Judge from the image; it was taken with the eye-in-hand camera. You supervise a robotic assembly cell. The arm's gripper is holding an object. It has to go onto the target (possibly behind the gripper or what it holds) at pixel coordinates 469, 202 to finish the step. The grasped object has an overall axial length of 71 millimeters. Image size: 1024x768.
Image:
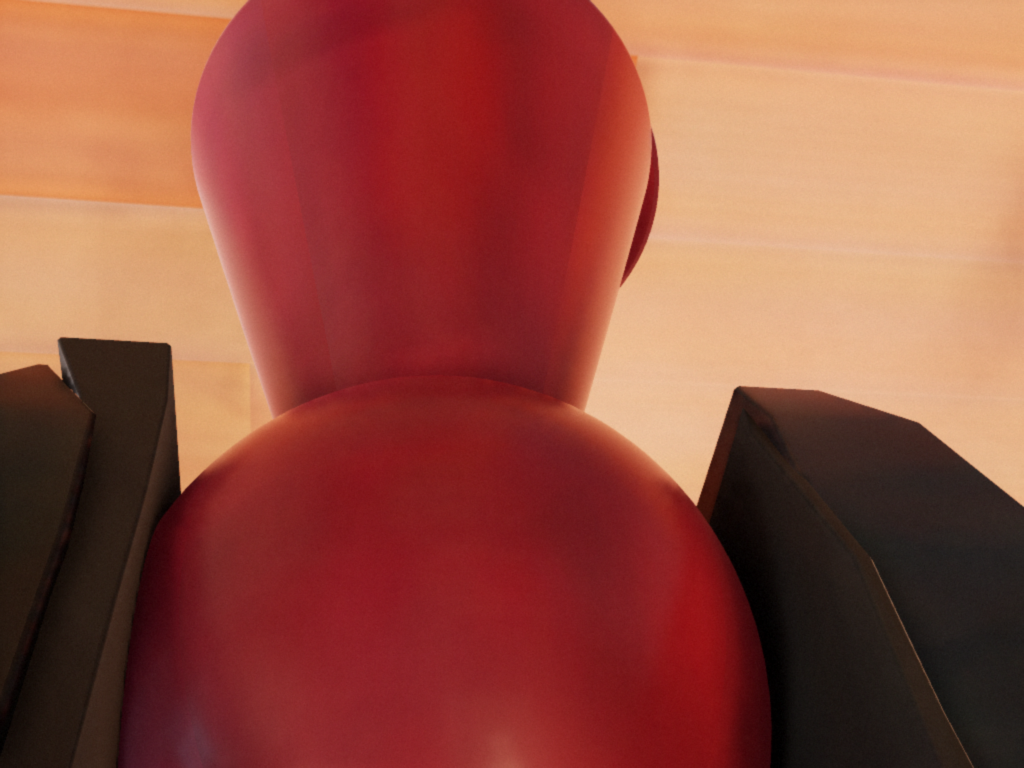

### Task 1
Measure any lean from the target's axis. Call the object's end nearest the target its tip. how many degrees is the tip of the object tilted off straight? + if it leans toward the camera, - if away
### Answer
+5.9°
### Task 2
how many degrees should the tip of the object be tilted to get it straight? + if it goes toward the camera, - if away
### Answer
-5.9°
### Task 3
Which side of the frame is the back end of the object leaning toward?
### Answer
Left
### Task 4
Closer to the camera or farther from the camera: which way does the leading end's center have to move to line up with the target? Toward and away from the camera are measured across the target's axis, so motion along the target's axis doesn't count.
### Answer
Farther
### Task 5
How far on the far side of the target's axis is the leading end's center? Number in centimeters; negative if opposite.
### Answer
-1.16
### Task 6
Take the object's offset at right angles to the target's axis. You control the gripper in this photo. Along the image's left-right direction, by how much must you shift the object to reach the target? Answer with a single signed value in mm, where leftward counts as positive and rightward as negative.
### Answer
-3.6 mm
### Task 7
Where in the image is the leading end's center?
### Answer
[425, 159]
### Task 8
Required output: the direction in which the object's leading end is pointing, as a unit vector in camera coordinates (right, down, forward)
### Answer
[-0.07, -0.64, 0.77]
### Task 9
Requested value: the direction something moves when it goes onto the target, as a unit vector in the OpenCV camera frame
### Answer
[-0.09, -0.55, 0.83]
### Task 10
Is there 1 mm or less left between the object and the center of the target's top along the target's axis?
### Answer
No
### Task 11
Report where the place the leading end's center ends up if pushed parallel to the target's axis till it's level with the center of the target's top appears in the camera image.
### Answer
[420, 98]
